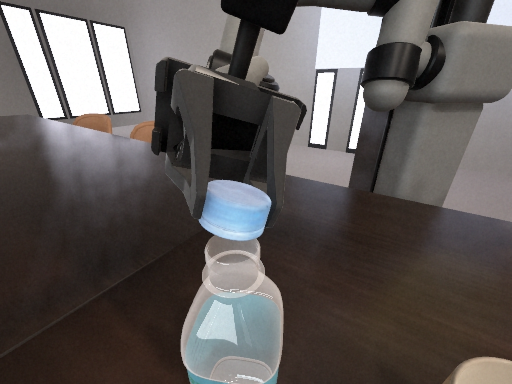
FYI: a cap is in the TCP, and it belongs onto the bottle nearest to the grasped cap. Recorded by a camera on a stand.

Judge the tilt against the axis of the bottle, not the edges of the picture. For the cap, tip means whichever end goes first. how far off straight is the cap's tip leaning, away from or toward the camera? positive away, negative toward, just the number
-4.6°
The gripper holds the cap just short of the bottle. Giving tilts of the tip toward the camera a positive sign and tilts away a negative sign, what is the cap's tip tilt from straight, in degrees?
+4.6°
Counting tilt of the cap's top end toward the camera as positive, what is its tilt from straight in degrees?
-4.6°
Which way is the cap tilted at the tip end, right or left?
Left
